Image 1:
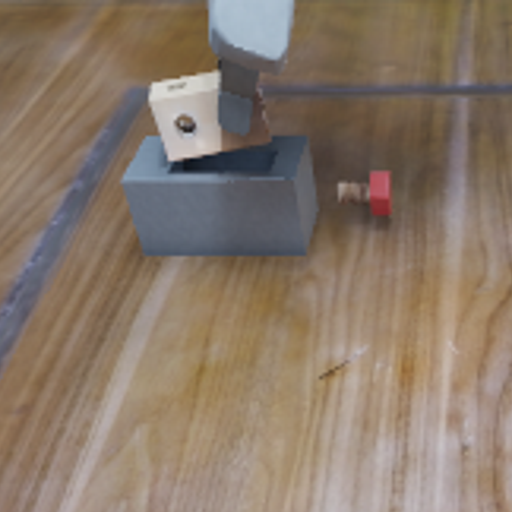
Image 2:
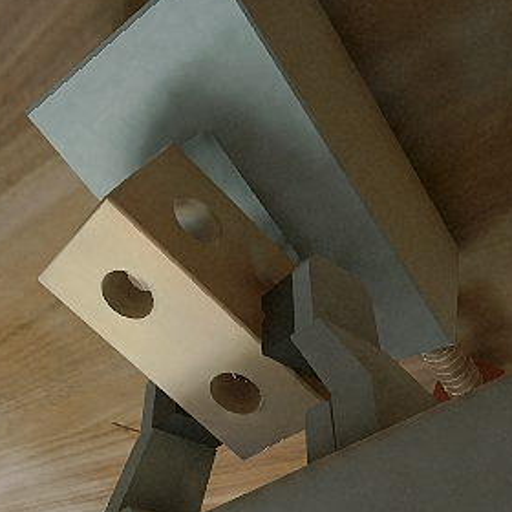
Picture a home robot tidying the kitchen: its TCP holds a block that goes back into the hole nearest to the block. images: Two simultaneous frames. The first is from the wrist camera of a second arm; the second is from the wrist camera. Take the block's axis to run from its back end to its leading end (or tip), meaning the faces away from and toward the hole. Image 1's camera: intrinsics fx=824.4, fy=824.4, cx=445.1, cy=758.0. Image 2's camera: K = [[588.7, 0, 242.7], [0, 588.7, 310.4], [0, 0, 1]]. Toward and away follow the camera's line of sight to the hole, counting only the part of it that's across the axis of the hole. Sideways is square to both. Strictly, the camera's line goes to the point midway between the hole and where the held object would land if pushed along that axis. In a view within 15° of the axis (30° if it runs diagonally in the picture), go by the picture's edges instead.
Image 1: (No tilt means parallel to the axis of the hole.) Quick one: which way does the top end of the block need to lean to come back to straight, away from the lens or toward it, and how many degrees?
Toward the lens, 4°
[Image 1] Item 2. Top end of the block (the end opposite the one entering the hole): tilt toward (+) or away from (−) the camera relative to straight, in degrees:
-4°
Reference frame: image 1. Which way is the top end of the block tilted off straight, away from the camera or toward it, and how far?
Away from the camera, 4 degrees
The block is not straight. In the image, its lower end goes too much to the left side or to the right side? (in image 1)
right
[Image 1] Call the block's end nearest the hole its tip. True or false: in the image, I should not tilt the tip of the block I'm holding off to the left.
False
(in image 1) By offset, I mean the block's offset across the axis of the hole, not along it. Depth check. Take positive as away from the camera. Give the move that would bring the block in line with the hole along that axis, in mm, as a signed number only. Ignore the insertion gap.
-2.2
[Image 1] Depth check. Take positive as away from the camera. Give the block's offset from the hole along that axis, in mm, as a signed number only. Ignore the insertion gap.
+2.2
